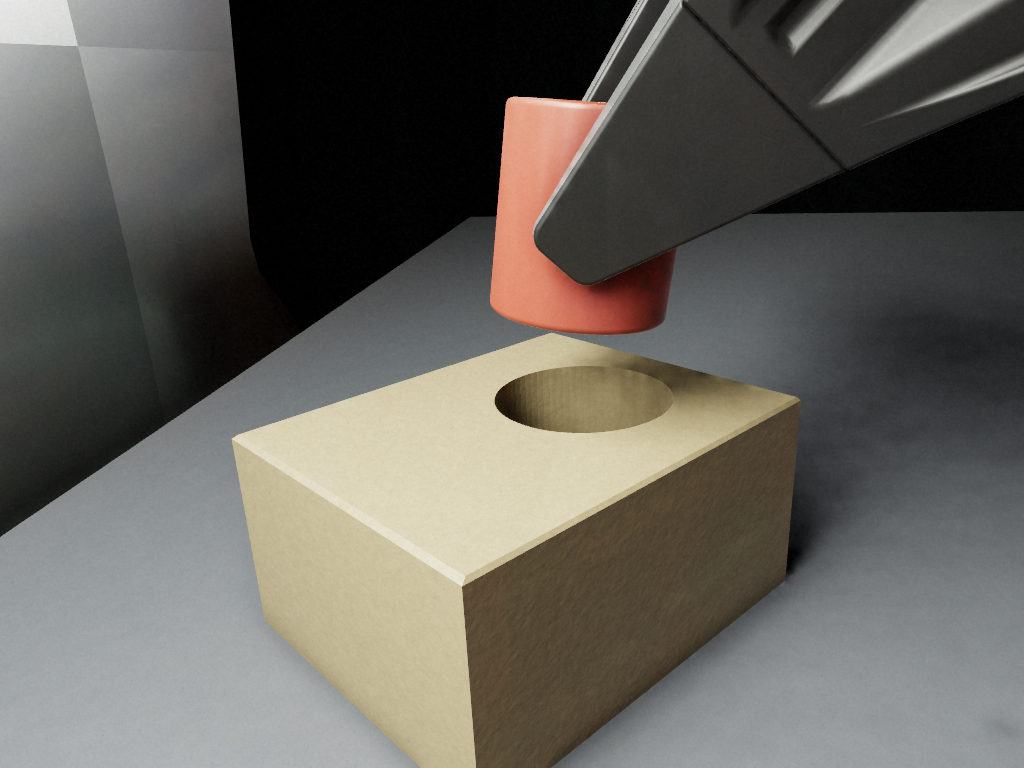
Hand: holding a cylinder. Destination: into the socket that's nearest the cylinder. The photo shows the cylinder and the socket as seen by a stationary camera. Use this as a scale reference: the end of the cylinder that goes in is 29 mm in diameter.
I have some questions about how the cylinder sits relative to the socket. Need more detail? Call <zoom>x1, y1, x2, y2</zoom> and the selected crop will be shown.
<zoom>230, 0, 760, 530</zoom>
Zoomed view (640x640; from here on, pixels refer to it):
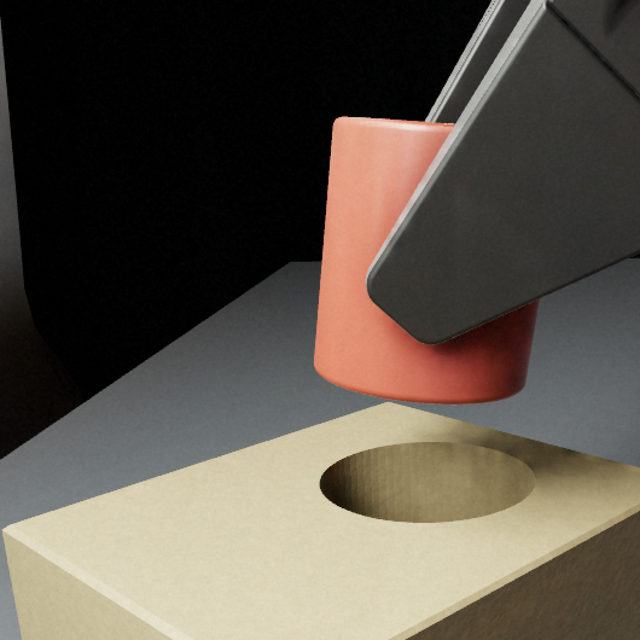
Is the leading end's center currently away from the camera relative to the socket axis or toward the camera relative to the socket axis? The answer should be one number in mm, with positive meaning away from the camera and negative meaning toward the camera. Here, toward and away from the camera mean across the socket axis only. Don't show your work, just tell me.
-3.1
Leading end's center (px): (419, 377)
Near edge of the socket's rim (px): (427, 522)
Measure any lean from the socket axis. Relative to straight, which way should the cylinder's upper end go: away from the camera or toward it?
Its upper end should go toward the camera.
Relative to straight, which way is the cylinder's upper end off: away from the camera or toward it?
Its upper end is off away from the camera.
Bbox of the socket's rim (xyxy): [319, 441, 535, 522]
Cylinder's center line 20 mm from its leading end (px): (434, 225)
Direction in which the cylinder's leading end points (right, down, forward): [-0.07, 0.94, 0.32]
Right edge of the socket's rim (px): (536, 476)
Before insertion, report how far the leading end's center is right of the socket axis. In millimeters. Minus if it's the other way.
-0.8
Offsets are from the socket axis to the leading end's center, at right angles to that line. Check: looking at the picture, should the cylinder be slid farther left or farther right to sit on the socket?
Farther right
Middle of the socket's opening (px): (426, 478)
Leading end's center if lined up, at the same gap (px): (425, 371)
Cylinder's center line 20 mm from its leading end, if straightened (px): (416, 226)
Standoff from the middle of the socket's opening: 15.8 mm
